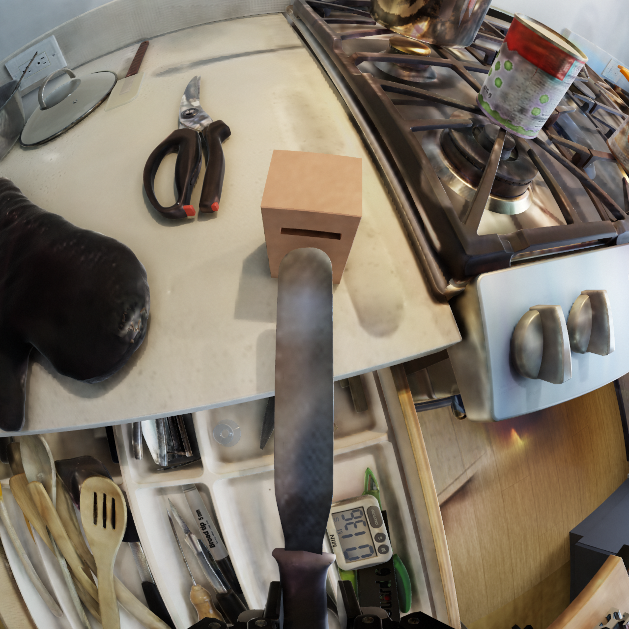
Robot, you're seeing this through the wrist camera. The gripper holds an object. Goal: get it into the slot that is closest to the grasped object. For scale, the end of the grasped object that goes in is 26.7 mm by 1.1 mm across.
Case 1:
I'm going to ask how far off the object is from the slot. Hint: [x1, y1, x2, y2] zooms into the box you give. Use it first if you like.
[170, 180, 420, 430]
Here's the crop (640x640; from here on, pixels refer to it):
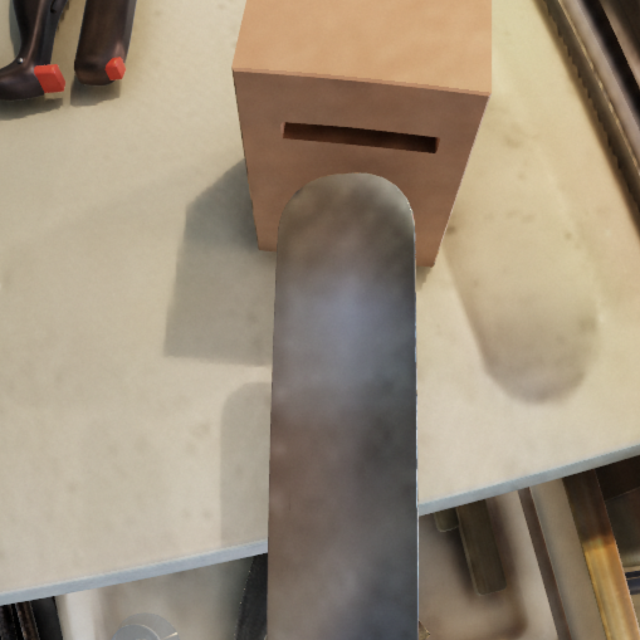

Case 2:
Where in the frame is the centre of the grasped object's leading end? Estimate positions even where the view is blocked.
(344, 174)

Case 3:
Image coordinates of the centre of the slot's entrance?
(359, 137)

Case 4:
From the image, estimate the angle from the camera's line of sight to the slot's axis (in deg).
57 deg

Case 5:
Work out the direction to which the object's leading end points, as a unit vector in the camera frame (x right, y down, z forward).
[-0.01, -0.98, 0.18]

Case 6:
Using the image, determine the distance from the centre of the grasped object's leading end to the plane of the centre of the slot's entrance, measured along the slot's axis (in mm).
10.5 mm

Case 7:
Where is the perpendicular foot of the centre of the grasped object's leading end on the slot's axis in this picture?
(355, 181)

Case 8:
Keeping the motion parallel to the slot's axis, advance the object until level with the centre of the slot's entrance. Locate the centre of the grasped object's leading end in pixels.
(349, 129)

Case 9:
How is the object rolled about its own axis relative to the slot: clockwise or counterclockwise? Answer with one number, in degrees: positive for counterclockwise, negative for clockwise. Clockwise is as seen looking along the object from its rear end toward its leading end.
14

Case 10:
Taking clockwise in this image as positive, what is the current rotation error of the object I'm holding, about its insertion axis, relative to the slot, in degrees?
-14°

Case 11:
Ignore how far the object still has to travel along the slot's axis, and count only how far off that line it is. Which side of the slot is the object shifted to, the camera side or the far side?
The camera side, 2.5 mm.

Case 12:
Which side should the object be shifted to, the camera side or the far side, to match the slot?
The far side, 2.5 mm.

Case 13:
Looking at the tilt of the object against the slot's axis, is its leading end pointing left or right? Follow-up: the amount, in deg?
left, 6 deg

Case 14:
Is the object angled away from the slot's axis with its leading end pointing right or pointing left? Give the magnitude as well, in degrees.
left, 6 deg

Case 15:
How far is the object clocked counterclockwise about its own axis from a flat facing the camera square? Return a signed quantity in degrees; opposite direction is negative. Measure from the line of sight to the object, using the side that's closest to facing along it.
13

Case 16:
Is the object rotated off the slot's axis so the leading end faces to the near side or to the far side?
near side

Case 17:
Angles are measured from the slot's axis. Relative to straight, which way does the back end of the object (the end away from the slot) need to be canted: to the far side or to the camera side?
Camera side

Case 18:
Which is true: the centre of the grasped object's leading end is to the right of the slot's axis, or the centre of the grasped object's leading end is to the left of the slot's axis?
left
